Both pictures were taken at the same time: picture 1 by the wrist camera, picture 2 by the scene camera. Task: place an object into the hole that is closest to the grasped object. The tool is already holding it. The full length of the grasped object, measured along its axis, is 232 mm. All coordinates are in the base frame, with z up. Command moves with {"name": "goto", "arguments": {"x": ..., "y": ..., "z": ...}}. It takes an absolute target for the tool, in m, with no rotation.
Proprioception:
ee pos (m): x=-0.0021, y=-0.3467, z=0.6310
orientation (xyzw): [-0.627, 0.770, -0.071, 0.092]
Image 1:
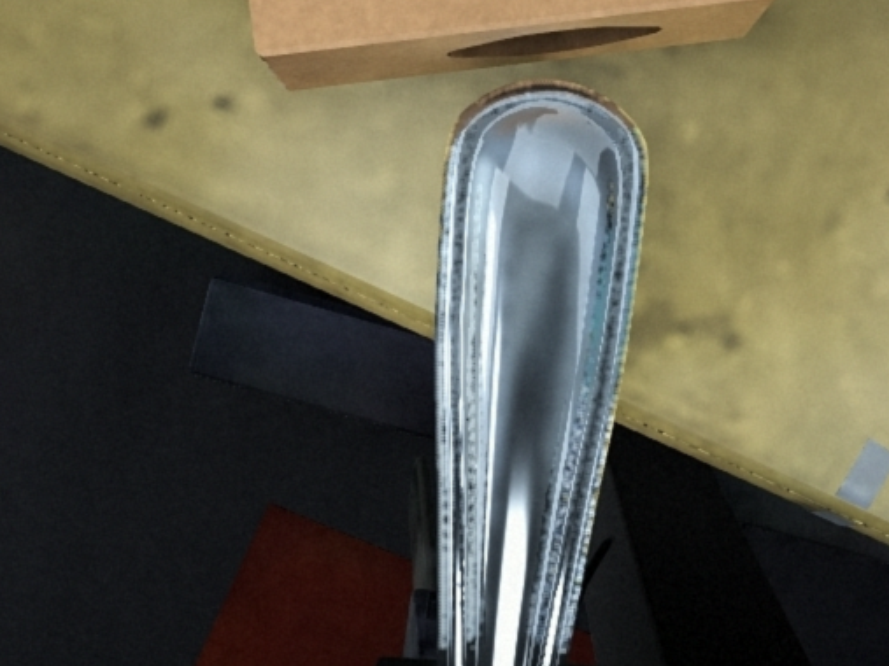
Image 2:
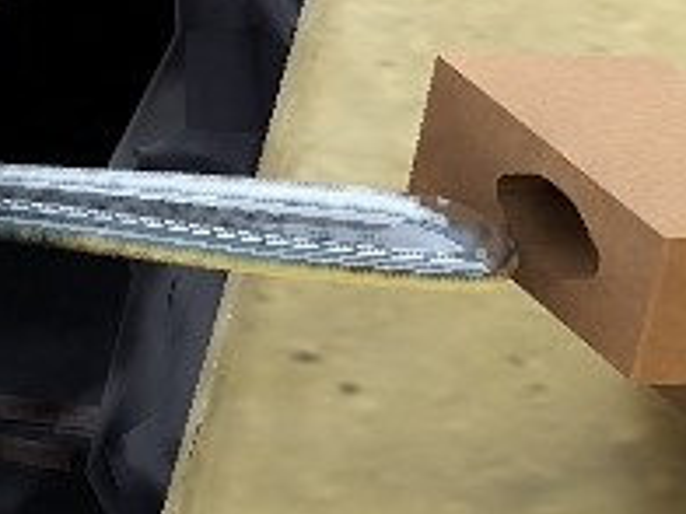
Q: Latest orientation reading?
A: [-0.627, 0.770, -0.071, 0.092]
